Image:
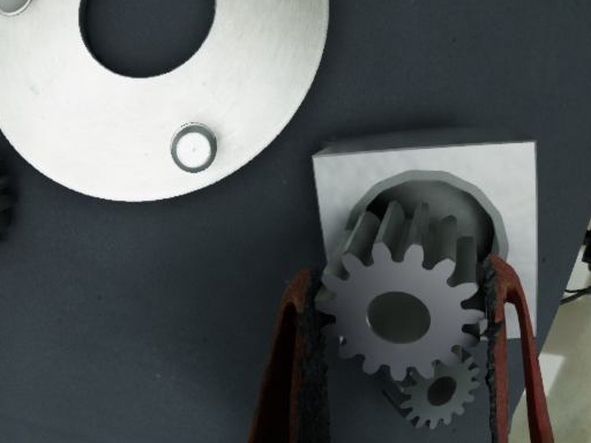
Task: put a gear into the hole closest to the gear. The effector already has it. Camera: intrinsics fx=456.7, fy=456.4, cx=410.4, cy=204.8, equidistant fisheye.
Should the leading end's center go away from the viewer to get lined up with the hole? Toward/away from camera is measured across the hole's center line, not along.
No
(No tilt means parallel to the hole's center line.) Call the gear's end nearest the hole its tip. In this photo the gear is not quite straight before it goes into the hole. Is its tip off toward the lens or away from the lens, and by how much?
Toward the lens, 7°
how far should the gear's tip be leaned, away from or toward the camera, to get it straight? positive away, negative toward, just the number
+7°
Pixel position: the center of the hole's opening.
(424, 252)
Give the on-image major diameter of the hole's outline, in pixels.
147 px
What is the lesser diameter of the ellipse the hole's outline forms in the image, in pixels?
136 px
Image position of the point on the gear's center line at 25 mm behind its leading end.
(398, 318)
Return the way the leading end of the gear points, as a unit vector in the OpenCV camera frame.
[0.10, -0.36, 0.93]
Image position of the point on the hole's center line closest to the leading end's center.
(424, 257)
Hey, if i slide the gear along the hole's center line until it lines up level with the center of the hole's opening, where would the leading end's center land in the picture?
(409, 262)
